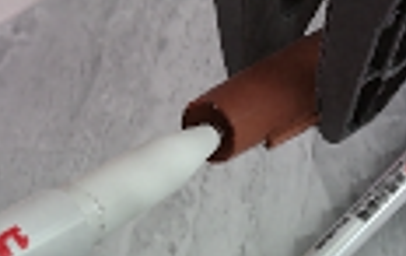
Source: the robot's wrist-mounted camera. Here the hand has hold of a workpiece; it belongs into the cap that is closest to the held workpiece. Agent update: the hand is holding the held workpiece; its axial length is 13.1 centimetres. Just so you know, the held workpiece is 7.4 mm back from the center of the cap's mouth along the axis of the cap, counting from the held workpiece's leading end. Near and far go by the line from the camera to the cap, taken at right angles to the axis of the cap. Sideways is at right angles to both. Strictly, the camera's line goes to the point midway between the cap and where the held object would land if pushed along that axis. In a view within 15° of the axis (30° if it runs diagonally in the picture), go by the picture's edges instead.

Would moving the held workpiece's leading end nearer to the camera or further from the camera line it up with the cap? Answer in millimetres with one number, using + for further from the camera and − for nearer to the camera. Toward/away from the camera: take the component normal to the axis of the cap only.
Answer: 9.8
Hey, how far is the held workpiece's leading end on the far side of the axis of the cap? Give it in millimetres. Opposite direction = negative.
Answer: -9.8
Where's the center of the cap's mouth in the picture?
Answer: (207, 132)
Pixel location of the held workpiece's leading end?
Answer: (219, 130)
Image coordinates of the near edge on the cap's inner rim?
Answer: (227, 121)
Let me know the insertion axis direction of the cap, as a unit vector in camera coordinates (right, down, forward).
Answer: [0.66, -0.38, 0.64]
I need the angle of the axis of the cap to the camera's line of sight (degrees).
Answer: 45
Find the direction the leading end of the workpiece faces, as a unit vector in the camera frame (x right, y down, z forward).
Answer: [0.66, -0.39, 0.64]
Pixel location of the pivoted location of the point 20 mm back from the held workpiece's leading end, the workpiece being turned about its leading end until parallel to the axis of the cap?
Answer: (125, 185)
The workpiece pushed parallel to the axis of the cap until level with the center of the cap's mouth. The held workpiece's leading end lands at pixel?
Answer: (251, 112)
